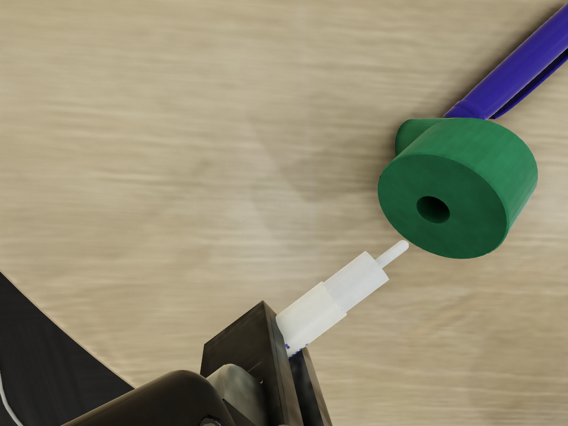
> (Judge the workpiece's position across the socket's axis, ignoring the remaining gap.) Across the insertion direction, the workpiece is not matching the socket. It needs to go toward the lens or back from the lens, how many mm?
Back from the lens, 4.1 mm.

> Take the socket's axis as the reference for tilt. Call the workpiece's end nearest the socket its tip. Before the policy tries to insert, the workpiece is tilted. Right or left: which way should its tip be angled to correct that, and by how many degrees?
Left, 11 degrees

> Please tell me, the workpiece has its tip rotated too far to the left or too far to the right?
Too far to the right.

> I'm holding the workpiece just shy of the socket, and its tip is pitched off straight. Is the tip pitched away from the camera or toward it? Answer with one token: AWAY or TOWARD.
TOWARD
